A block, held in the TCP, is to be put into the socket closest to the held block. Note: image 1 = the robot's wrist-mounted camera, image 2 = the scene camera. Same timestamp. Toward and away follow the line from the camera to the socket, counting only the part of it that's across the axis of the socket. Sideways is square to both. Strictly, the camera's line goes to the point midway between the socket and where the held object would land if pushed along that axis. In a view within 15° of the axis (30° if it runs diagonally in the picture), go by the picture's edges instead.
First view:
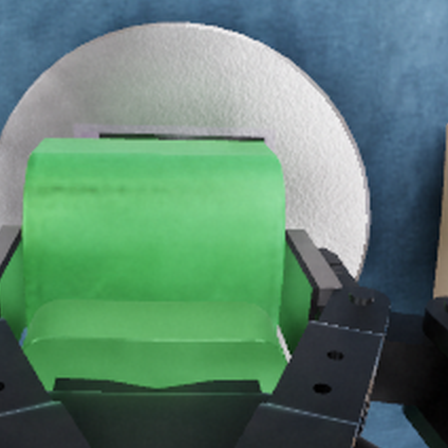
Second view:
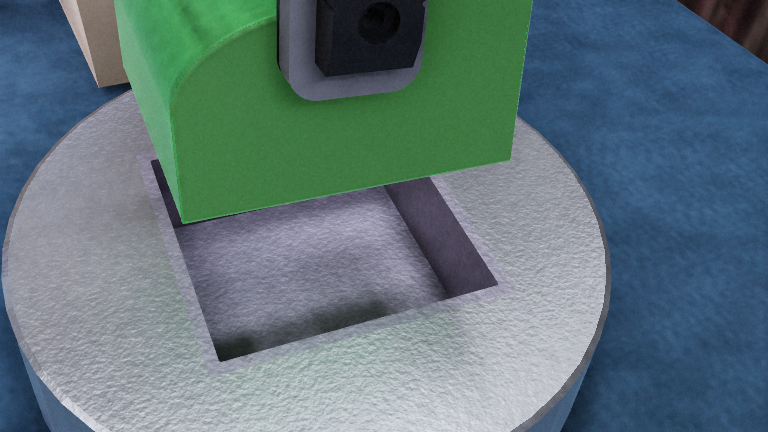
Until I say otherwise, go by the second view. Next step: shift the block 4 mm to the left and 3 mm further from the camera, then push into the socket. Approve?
No. That move goes the wrong way. Tilt the block's rear end 2° to the right and 9° nearer to the camera, pivoting on its leading end. Shift the block 4 mm to the right and 3 mm further from the camera. Then guide it straight in.

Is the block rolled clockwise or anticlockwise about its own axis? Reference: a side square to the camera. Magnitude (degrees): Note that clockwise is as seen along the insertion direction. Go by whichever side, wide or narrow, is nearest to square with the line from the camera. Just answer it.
18° anticlockwise
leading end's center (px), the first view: (152, 244)
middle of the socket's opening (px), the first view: (171, 225)
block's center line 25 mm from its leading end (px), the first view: (152, 278)
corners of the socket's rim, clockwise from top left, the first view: (81, 132), (267, 137), (258, 313), (85, 302)
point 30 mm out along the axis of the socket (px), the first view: (158, 254)
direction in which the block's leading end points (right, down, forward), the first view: [0.00, -0.22, 0.98]
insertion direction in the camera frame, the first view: [0.16, -0.19, 0.97]
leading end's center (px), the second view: (303, 111)
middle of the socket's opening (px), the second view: (316, 219)
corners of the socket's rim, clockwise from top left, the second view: (149, 160), (388, 113), (499, 284), (219, 362)
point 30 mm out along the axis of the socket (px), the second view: (320, 119)
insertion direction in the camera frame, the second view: [-0.08, 0.71, 0.70]
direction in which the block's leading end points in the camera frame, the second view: [-0.04, 0.81, 0.58]
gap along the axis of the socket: 34 mm
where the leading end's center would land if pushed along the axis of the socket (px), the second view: (300, 227)
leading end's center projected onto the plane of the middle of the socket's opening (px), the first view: (167, 213)
